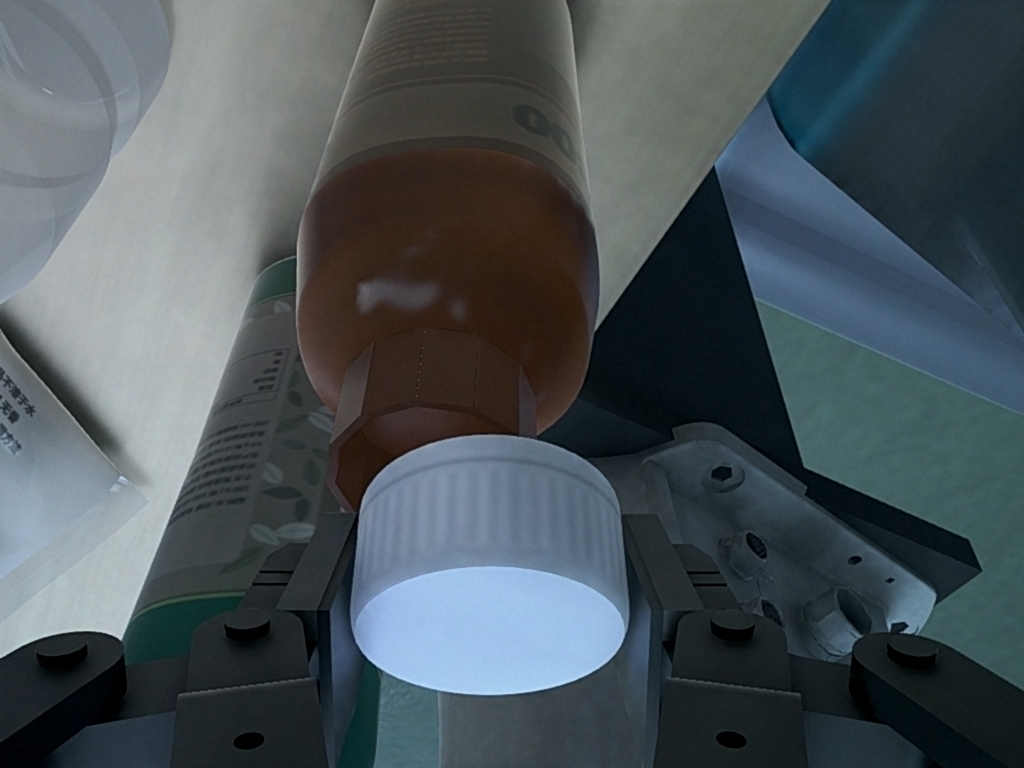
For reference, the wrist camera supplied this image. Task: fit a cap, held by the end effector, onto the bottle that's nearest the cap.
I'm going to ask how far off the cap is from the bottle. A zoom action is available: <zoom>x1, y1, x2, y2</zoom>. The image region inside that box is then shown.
<zoom>160, 210, 680, 730</zoom>
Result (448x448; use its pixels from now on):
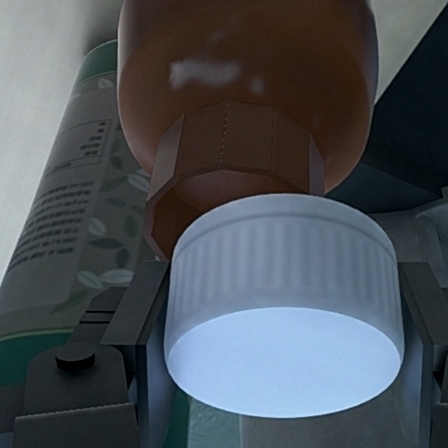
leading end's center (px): (284, 258)
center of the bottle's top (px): (233, 231)
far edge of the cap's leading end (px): (278, 315)
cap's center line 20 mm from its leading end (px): (284, 363)
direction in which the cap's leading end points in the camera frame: [-0.01, -0.75, 0.67]
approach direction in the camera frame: [0.01, -0.66, 0.75]
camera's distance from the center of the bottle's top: 15.5 cm
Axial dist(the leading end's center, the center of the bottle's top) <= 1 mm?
no
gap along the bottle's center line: 6.9 mm
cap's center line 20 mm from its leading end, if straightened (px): (281, 354)
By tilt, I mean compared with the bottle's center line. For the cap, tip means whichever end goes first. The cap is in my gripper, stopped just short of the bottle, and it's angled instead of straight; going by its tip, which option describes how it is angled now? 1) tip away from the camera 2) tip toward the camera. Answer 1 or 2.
2
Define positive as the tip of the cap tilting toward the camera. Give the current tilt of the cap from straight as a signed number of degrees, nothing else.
7
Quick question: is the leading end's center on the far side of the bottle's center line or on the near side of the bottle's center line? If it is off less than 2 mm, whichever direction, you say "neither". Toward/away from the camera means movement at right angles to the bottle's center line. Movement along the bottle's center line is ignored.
neither
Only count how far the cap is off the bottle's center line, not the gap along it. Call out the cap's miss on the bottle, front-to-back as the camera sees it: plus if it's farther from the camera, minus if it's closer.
-1.1 mm
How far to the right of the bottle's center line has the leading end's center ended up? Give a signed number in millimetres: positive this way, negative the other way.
9.5
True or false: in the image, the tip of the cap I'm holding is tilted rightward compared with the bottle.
False
